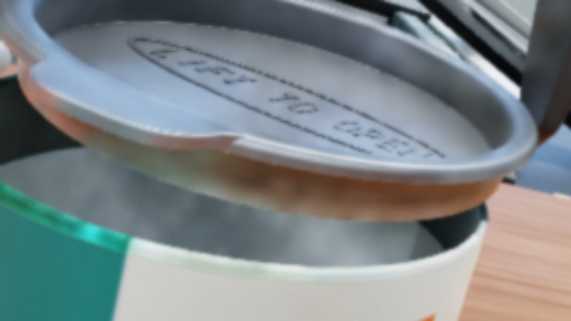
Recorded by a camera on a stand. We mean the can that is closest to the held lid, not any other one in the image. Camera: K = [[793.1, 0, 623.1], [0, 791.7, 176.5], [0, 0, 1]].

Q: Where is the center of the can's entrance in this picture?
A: (257, 152)
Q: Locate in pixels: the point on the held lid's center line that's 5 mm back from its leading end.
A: (298, 78)
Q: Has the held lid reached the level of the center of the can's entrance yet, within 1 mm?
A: no
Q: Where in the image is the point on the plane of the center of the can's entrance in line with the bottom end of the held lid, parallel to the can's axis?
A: (280, 149)
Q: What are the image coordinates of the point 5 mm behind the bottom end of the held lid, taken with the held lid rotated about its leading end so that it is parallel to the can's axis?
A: (298, 78)
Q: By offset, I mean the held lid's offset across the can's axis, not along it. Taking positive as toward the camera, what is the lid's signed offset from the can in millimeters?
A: -3.3 mm
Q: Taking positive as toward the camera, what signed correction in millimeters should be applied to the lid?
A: +3.3 mm
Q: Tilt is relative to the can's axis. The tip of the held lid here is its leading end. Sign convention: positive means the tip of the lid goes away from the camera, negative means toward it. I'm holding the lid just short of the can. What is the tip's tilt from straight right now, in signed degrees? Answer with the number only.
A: 3
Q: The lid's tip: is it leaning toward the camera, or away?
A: away
